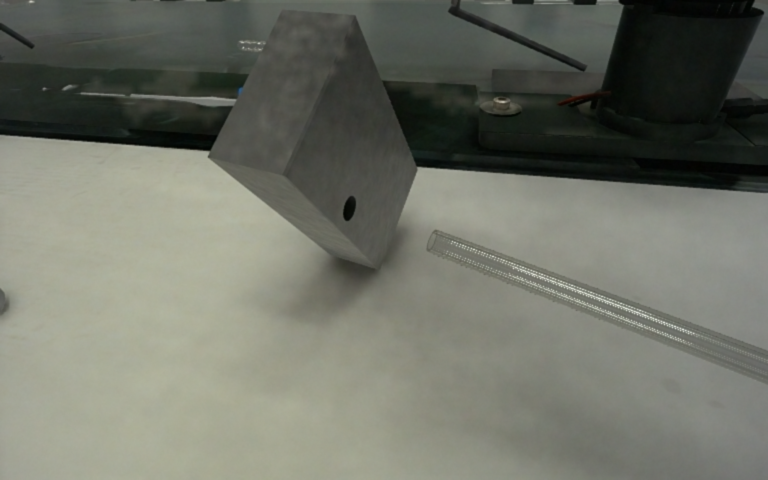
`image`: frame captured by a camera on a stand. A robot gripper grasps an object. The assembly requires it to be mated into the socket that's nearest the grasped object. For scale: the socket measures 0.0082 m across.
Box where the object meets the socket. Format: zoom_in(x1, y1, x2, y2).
zoom_in(250, 120, 600, 470)
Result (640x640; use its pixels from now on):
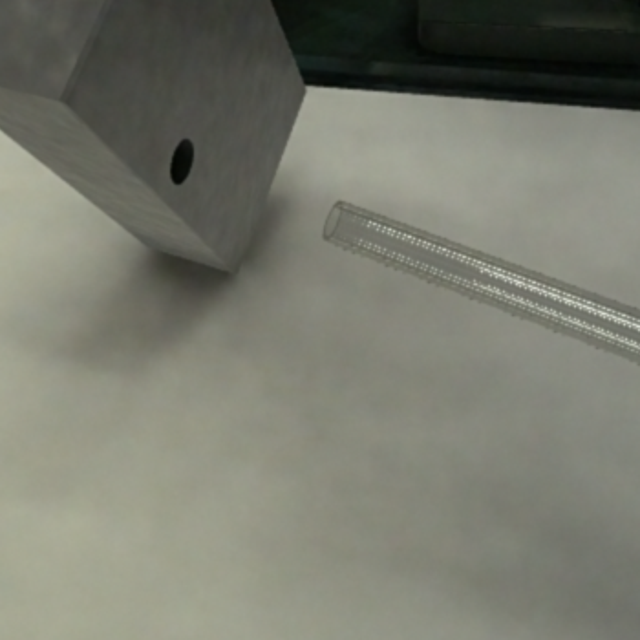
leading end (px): [332, 221]
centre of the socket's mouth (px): [182, 161]
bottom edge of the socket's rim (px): [176, 185]
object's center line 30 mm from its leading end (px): [534, 297]
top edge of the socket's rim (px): [188, 138]
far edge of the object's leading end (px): [338, 222]
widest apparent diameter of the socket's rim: 48 px
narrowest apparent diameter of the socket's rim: 21 px
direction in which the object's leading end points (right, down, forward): [-0.86, -0.34, 0.38]
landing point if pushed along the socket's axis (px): [157, 174]
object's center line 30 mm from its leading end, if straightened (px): [541, 277]
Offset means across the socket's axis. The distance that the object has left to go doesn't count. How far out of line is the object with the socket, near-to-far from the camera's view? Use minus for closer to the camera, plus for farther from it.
-7.6 mm
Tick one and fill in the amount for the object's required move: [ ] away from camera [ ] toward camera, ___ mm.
Away from camera, 7.6 mm
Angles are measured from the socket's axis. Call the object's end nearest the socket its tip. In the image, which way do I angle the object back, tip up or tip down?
Tip down
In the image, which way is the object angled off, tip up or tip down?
Tip up
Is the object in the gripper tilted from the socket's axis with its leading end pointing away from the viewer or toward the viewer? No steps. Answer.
away
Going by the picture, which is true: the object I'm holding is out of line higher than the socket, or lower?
lower
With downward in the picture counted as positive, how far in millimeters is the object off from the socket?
+3.0 mm
